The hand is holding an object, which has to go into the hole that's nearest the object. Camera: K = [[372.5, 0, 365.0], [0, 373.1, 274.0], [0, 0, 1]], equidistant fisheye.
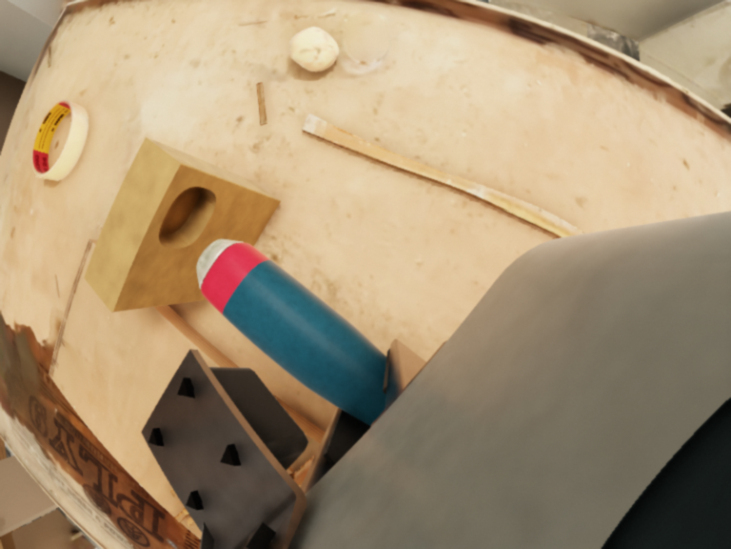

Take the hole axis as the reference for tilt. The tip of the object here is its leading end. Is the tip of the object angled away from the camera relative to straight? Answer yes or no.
no
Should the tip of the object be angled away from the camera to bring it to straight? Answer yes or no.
yes
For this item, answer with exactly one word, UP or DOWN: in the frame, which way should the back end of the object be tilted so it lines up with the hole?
UP
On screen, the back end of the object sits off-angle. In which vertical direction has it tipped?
Down
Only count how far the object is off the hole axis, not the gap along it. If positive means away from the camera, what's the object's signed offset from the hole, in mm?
-2.1 mm
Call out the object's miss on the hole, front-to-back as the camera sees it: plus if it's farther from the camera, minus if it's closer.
-2.1 mm
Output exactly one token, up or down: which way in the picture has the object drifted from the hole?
down
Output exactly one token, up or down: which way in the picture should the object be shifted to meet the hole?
up
